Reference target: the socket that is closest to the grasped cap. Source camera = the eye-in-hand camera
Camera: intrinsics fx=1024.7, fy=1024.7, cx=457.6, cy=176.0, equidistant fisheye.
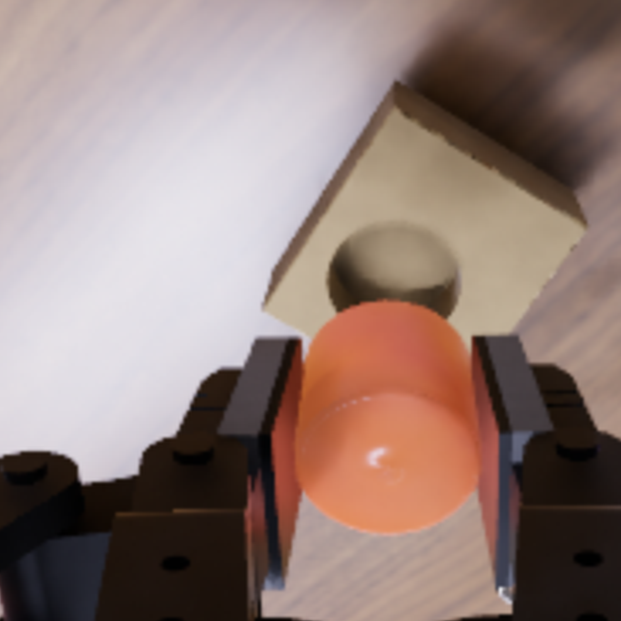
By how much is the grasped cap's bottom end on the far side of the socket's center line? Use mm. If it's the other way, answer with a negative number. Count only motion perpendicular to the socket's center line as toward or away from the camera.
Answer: -8.0
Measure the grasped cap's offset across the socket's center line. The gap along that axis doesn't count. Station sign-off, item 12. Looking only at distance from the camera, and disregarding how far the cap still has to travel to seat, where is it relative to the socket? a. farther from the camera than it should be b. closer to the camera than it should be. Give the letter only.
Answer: b
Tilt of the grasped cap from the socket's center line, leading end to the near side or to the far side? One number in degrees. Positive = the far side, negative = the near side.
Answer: -1
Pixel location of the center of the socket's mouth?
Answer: (394, 283)
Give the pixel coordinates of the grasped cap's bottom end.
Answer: (388, 374)
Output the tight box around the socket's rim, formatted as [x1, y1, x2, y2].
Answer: [326, 220, 461, 342]
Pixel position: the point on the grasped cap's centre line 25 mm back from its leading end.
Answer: (388, 467)
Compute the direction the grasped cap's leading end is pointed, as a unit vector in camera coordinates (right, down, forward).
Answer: [-0.06, -0.35, 0.93]
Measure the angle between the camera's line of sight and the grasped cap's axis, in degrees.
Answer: 32 degrees
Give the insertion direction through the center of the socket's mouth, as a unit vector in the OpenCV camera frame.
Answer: [-0.05, -0.33, 0.94]
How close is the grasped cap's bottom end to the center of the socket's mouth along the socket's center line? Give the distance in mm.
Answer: 51.5 mm
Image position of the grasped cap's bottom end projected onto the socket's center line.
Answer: (390, 416)
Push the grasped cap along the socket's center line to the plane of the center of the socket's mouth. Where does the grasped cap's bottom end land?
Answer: (392, 248)
